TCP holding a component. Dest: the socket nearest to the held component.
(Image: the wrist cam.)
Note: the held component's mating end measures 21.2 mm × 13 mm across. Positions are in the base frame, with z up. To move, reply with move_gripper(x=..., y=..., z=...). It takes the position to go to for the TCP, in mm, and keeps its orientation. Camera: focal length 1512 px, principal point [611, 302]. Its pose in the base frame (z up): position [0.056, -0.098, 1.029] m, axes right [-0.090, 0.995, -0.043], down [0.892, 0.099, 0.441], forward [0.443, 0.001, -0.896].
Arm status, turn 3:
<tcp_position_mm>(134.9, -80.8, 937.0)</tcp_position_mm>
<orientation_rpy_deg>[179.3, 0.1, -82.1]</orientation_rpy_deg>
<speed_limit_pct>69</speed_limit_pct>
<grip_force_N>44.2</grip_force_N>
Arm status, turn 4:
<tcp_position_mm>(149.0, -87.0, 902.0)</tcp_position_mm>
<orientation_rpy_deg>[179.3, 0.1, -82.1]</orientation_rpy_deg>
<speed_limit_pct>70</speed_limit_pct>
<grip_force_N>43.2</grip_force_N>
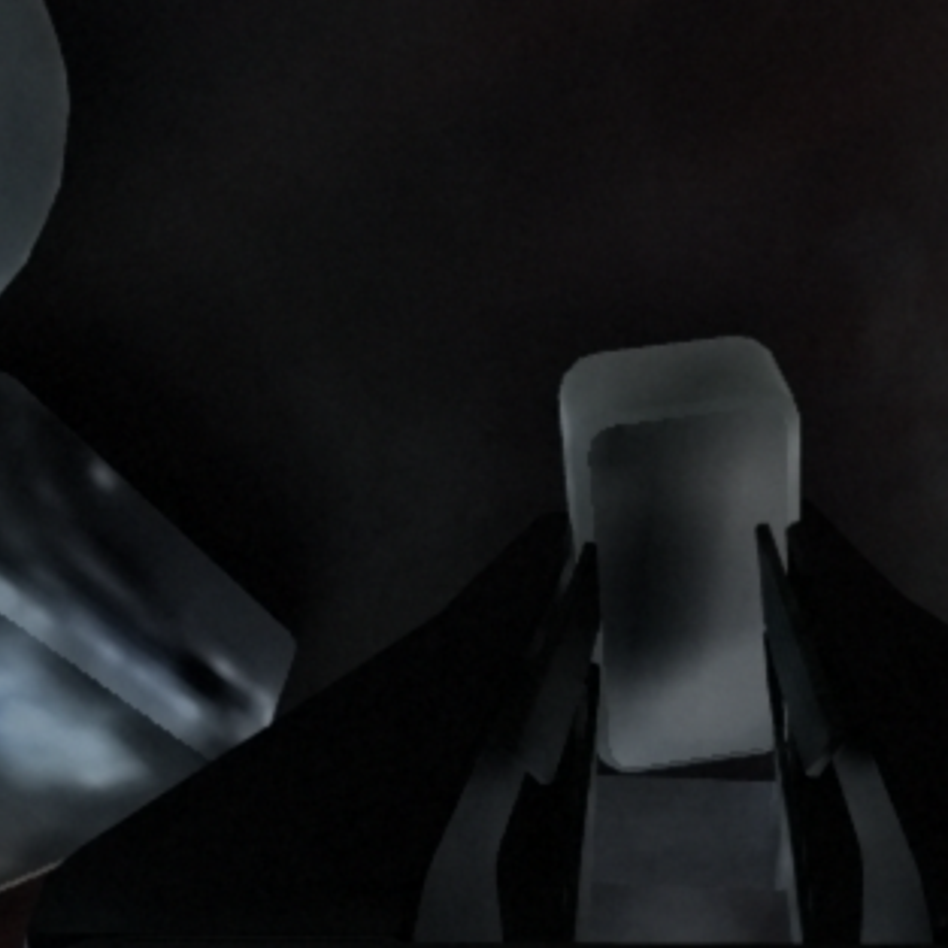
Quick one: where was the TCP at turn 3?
(134.9, -80.8, 937.0)

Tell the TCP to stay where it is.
move_gripper(x=149.0, y=-87.0, z=902.0)
